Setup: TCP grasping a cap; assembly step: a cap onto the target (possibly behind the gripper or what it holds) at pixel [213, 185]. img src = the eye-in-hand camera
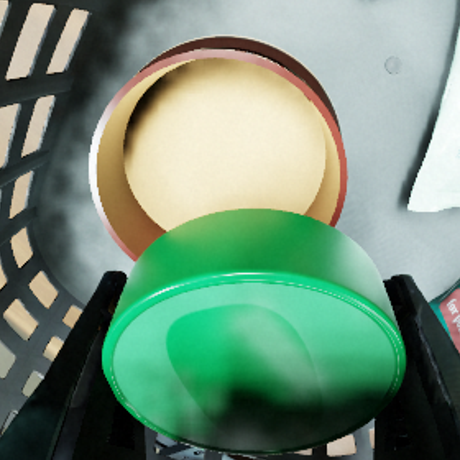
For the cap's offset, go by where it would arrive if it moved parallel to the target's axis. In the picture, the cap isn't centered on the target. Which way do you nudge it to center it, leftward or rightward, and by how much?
Leftward, 13 mm
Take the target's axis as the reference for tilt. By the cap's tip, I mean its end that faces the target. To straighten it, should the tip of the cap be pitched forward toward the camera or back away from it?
The tip should be pitched back away from the camera.
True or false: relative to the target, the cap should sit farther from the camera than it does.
False
